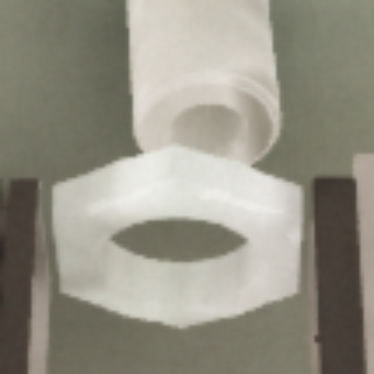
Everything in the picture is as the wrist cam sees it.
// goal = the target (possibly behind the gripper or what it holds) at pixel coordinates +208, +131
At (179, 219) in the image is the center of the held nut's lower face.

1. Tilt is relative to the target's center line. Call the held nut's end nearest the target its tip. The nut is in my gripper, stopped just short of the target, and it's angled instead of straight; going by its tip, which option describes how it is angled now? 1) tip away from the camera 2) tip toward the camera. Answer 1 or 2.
2
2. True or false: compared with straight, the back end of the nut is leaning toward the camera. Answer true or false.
false
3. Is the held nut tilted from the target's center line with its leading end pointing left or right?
Right
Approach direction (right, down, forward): [-0.08, -0.74, 0.67]
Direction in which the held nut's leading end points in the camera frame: [-0.01, -0.84, 0.54]
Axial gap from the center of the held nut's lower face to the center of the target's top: 0.89 cm
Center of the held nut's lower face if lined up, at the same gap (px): (215, 219)
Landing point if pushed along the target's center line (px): (173, 132)
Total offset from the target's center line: 0.26 cm
